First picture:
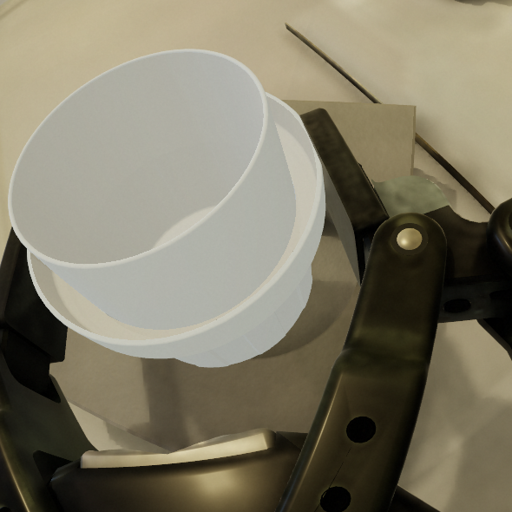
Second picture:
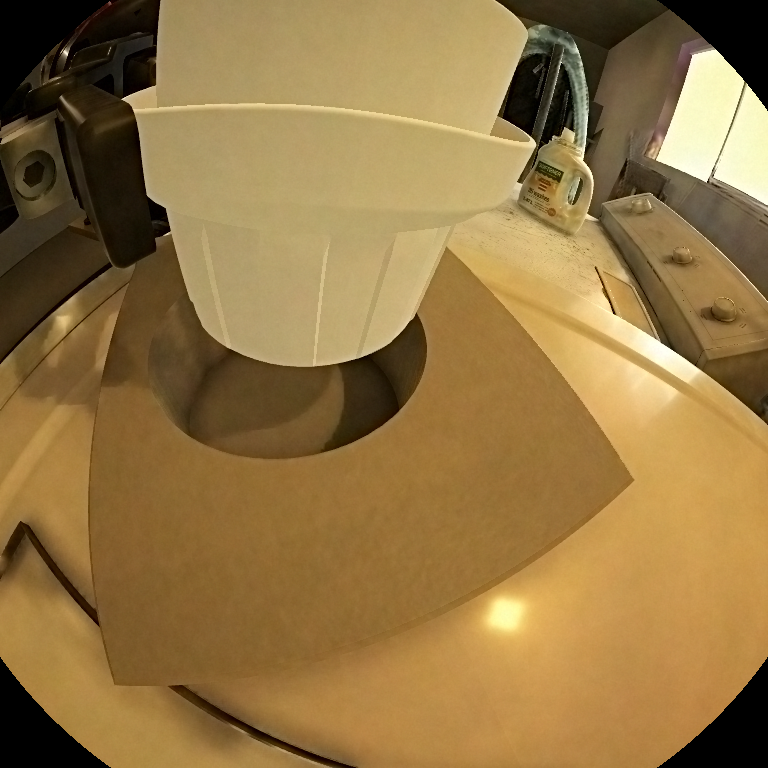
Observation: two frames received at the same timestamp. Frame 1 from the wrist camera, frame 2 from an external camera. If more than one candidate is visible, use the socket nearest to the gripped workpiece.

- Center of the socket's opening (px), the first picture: [256, 255]
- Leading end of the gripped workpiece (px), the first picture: [219, 278]
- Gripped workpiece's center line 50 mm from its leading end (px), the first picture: [154, 182]
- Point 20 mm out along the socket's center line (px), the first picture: [239, 231]
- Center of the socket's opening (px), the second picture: [284, 325]
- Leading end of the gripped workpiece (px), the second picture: [305, 276]
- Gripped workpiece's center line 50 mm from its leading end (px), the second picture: [332, 68]
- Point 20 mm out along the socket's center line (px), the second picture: [280, 249]
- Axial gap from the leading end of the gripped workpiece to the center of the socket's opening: 5.5 mm
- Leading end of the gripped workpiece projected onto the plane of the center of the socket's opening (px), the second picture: [305, 293]
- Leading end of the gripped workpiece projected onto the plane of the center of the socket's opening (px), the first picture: [224, 283]

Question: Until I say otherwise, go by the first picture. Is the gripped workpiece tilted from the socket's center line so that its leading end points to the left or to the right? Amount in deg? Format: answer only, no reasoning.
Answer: Left, 1.1°

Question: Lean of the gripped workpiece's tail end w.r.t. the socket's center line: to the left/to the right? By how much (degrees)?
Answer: Right, 1.1°

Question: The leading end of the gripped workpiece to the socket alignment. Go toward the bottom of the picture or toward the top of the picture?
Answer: Up

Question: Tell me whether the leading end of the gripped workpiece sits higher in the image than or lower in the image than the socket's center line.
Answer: Lower

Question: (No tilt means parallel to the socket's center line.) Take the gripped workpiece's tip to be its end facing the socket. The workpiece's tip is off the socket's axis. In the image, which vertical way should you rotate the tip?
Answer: Up

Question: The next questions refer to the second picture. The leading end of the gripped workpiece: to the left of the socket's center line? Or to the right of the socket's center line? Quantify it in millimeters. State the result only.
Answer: Right, 5.5 mm

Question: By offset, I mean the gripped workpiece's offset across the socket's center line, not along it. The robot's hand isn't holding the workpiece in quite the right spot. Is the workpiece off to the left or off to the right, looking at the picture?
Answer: It's off to the right.
